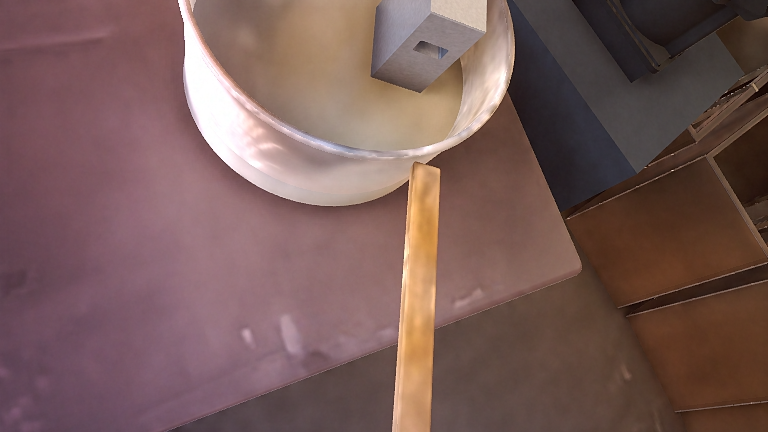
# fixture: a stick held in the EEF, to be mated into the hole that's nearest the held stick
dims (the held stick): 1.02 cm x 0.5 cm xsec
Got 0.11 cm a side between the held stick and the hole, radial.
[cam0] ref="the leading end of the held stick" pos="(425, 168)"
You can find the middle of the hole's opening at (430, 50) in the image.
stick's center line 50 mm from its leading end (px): (418, 290)
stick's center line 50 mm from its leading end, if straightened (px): (418, 305)
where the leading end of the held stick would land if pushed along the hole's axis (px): (431, 47)
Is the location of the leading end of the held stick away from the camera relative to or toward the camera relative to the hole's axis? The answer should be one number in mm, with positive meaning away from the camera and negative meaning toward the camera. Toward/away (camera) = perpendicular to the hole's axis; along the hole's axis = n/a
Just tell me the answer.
-2
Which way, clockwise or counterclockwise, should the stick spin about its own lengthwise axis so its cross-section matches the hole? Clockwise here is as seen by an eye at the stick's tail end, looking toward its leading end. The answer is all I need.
clockwise
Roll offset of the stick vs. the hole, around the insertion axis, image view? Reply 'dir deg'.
ccw 6
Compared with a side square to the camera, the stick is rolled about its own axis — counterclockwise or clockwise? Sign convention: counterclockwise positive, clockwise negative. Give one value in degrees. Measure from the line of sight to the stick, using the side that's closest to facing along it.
-22
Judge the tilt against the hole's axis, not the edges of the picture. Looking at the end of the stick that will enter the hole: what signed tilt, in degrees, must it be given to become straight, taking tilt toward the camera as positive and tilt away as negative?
13°
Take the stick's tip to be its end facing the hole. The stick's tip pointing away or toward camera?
away
